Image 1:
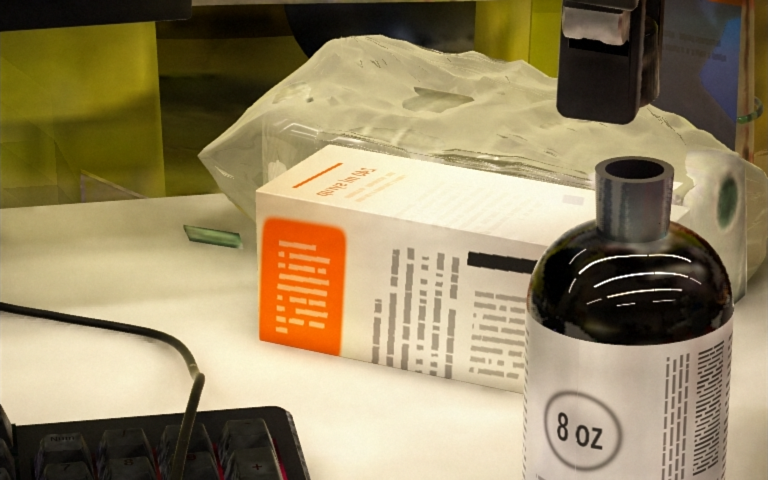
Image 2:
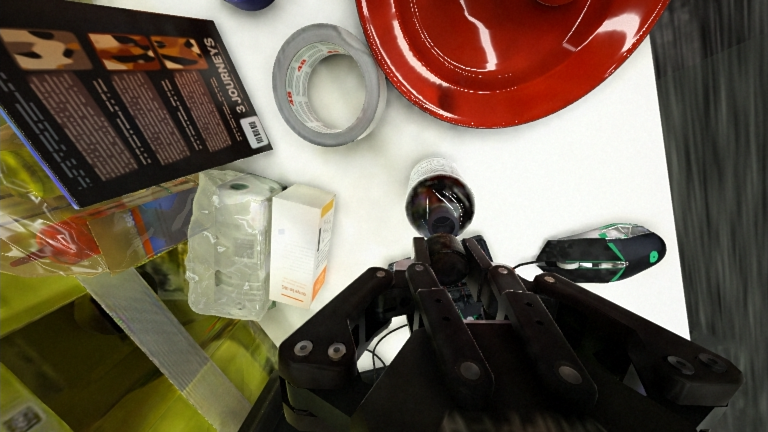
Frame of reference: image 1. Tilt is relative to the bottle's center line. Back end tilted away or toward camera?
toward
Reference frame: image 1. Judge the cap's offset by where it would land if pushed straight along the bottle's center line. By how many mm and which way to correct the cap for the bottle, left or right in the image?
7 mm right
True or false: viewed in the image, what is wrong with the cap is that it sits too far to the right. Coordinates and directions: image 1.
False
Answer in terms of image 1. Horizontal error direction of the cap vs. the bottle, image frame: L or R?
L
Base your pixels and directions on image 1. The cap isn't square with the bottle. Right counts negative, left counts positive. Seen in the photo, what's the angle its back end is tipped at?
3°
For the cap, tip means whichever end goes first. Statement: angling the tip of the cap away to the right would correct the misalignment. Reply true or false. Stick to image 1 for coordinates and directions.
false
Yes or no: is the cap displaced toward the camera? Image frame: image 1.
No
